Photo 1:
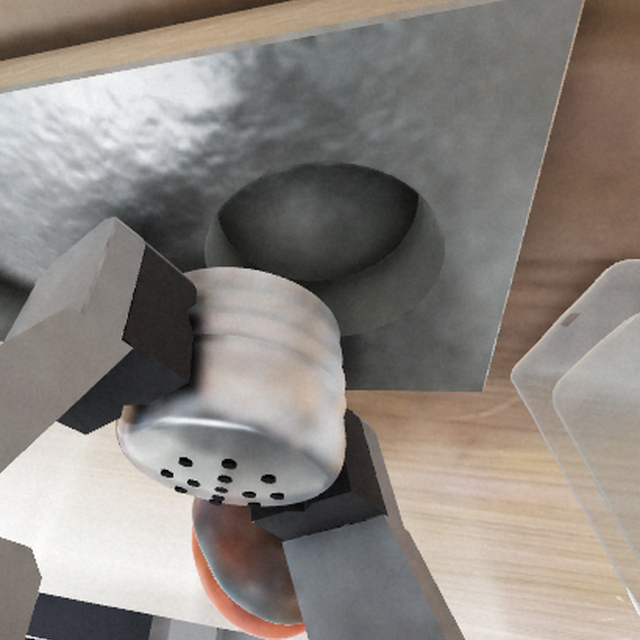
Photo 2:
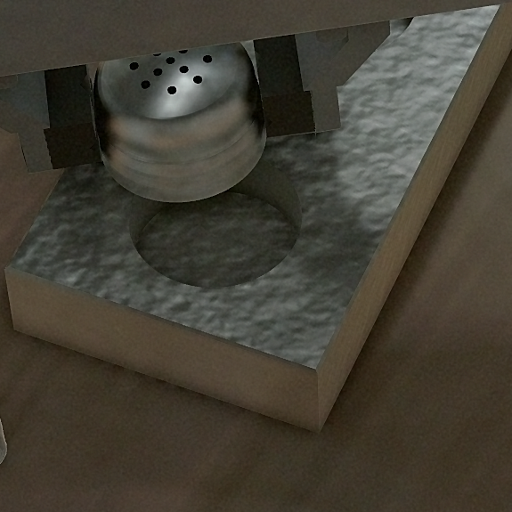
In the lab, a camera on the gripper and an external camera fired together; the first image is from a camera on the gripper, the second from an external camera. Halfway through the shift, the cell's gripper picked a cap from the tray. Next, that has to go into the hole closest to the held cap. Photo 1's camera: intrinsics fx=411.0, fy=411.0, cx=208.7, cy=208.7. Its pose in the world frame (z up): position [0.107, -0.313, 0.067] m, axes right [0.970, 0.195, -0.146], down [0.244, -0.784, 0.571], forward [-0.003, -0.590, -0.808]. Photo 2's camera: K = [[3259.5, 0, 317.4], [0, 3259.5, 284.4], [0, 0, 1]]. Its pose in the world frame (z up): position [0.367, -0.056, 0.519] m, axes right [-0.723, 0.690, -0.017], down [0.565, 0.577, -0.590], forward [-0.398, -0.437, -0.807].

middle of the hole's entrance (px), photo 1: (318, 263)
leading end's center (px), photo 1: (237, 335)
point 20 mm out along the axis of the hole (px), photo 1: (330, 390)
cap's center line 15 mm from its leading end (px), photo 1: (227, 428)
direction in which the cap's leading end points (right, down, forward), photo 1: [0.14, -0.63, 0.77]
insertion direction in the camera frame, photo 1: [0.15, -0.57, 0.81]
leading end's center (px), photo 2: (183, 138)
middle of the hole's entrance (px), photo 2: (215, 217)
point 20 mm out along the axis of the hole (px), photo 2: (210, 152)
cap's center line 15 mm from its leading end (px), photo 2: (174, 86)
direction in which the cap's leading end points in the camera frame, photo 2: [0.08, 0.62, 0.78]
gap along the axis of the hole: 2.2 mm
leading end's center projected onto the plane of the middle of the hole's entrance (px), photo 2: (183, 145)
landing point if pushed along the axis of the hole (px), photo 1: (238, 324)
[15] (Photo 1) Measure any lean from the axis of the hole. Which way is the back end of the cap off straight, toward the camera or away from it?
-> Away from the camera, by 4°.
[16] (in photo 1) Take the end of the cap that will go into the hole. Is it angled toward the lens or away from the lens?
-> Toward the lens
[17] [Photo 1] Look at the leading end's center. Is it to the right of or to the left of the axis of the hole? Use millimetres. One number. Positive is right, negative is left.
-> -12.1
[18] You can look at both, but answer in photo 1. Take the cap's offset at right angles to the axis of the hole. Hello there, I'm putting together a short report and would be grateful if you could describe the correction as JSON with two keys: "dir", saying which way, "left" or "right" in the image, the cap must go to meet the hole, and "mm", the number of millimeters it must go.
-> {"dir": "right", "mm": 12.1}
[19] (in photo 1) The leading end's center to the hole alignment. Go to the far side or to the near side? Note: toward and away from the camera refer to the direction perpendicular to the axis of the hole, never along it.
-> near side
